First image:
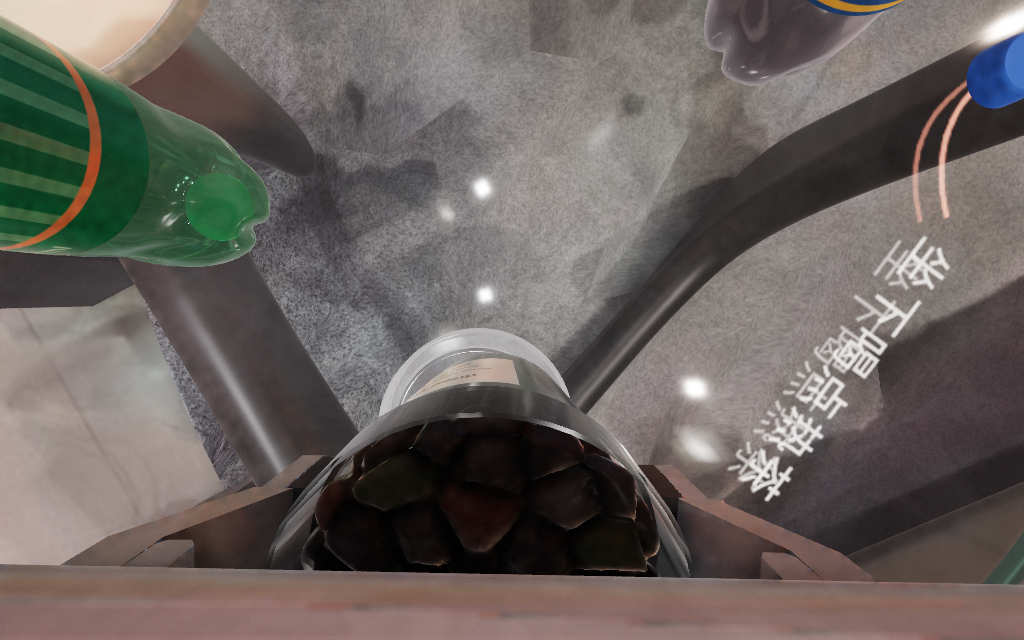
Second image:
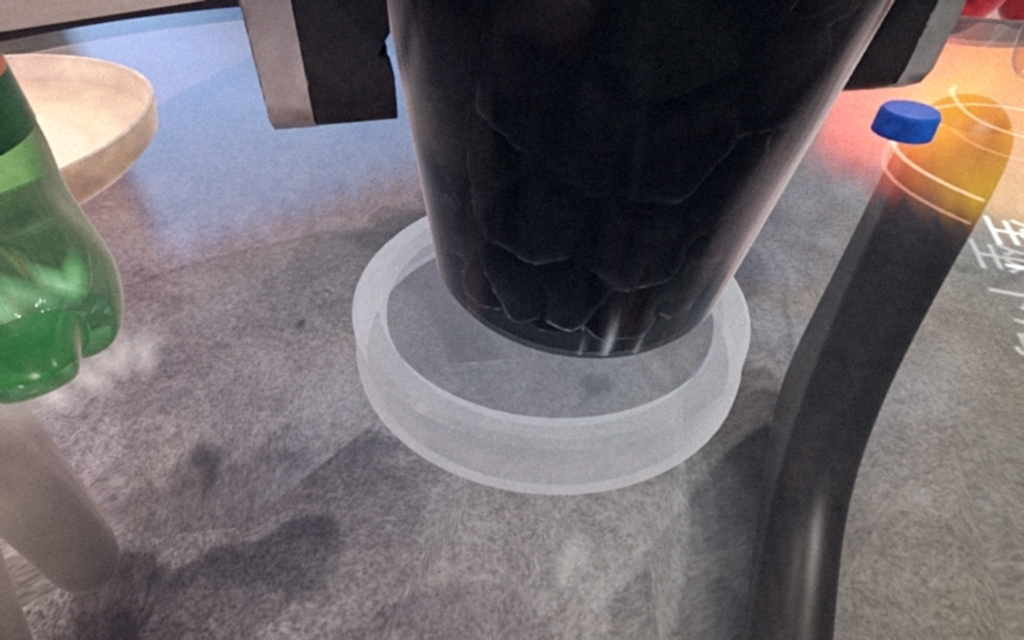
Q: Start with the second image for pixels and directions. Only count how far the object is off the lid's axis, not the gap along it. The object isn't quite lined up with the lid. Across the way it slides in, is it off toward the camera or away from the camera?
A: away

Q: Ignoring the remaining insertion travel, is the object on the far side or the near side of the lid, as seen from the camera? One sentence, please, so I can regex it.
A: It is on the far side.

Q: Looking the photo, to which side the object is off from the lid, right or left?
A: Right

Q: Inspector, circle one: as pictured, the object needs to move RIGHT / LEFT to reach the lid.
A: Left

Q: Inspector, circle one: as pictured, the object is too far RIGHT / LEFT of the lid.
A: Right

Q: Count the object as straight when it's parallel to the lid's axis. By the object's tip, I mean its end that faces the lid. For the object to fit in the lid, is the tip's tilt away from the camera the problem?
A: Yes

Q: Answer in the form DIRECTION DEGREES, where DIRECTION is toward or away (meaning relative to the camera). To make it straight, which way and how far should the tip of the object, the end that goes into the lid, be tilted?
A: toward 4

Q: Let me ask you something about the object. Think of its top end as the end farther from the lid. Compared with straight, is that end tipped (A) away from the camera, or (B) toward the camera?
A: B

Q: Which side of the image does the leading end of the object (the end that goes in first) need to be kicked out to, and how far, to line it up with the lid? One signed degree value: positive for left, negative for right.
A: -3°

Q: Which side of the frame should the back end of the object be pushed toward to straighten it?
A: Left

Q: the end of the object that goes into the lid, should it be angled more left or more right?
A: right
